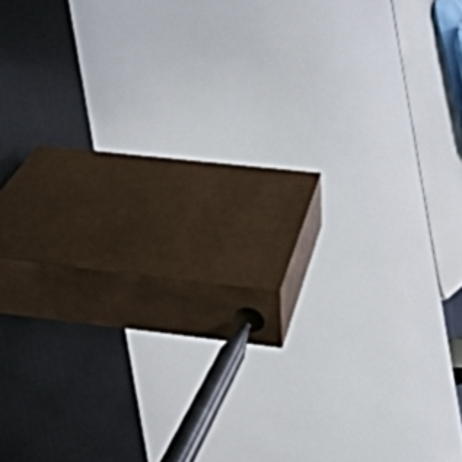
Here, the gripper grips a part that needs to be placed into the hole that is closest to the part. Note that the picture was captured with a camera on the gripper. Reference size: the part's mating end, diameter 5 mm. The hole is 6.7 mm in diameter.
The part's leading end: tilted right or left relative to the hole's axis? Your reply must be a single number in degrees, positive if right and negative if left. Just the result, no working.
4
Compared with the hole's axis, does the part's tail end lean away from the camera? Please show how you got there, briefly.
Leading end at (247, 324)
30 mm back along its center line: (201, 413)
If it were straight, that would be at (204, 436)
The difference has a component of 18.4 px towards the camera
At about 3.78 px/mm, that's 18.4 / 3.78 = 4.9 mm
Its tail end leans asin(4.9 / 30) = 9° that way, so its leading end points away from the camera
Answer: No
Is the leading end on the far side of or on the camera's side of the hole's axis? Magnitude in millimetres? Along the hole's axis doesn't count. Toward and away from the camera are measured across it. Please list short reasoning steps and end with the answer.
Leading end at (247, 324), hole at (248, 320)
Gap along the axis ≈ 4.9 mm
Pushed straight in, it lands at (253, 308)
Its miss has a component of 12.3 px towards the camera
Scale that way ≈ 3.53 px/mm
Offset = 12.3 / 3.53 = 3.5 mm
Answer: 3.5 mm to the camera's side
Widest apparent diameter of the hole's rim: 32 px
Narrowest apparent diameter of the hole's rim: 23 px
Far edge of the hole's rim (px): (244, 330)
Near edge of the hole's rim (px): (253, 308)
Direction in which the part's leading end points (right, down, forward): [0.18, -0.38, 0.91]
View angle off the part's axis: 35 degrees
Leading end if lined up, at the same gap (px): (242, 335)
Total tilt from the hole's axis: 10 degrees
